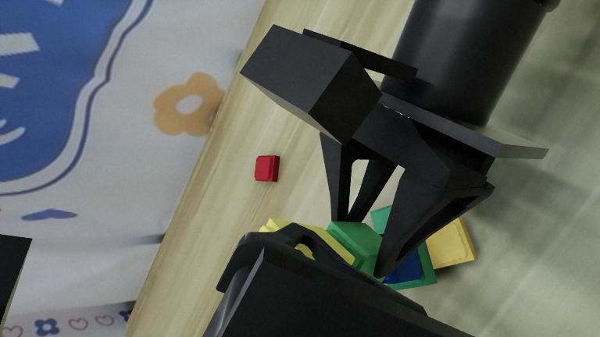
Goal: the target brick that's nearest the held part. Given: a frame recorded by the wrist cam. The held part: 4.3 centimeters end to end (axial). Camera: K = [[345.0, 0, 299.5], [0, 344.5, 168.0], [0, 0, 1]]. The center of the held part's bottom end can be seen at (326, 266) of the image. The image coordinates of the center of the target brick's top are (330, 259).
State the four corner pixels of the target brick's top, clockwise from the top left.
(326, 226), (358, 256), (334, 294), (306, 262)

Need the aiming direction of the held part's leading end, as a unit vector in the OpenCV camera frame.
[0.76, 0.24, 0.60]

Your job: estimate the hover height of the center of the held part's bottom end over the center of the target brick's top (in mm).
4 mm

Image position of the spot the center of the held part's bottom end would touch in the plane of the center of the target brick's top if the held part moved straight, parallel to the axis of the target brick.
(330, 265)

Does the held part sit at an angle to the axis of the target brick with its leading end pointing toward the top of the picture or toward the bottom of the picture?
Down

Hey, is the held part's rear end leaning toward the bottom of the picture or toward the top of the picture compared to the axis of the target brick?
Up

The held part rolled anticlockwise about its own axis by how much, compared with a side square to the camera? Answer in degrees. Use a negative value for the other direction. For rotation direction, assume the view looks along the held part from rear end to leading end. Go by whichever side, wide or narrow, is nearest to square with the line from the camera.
-31

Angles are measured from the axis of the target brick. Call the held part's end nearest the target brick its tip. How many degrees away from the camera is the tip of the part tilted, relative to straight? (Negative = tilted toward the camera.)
-7°

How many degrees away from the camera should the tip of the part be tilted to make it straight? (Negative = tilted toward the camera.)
7°

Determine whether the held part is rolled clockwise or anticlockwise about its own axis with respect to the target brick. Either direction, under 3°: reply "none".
Anticlockwise

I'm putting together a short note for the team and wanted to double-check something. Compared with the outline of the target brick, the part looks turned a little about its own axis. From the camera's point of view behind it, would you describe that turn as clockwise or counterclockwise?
Counterclockwise

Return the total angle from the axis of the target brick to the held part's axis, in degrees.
9°
